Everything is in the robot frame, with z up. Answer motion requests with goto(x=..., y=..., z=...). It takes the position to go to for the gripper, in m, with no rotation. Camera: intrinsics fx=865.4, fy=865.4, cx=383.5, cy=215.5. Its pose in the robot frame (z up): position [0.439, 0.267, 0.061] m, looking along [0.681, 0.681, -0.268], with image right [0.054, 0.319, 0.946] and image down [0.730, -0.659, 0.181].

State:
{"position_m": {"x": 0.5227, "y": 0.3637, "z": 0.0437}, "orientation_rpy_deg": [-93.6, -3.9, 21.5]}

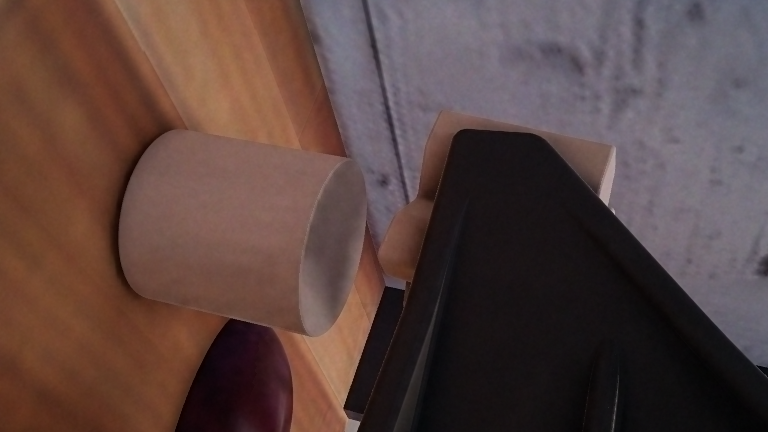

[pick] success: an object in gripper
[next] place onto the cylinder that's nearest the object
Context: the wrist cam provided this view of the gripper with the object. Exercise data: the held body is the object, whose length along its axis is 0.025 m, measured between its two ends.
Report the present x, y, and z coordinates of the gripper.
{"x": 0.5227, "y": 0.3637, "z": 0.0437}
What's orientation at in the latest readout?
[-93.6, -3.9, 21.5]
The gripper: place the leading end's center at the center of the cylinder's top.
goto(x=0.5290, y=0.3601, z=0.0304)
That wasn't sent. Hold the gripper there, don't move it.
goto(x=0.5227, y=0.3637, z=0.0437)
